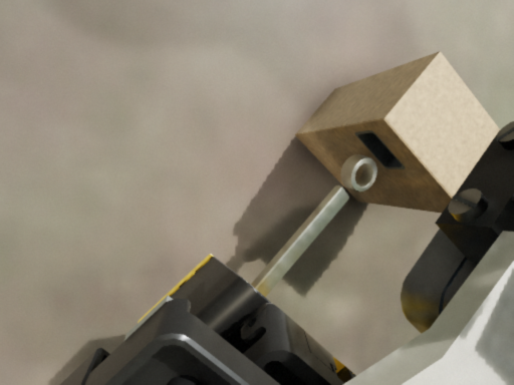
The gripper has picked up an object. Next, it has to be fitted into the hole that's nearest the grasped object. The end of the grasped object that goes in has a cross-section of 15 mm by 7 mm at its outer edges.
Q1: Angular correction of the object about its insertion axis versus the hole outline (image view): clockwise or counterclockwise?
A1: counterclockwise
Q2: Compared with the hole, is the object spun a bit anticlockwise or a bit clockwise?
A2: clockwise
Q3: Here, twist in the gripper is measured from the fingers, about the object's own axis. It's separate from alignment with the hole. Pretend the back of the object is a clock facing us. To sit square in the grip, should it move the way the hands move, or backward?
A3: It should move backward, 19°.
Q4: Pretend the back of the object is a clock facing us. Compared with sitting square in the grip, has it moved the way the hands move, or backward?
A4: It has moved the way the hands move, 19°.
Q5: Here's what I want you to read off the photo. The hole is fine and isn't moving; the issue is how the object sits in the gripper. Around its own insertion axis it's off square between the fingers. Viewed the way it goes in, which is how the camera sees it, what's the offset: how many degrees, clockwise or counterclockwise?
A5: 19 degrees clockwise
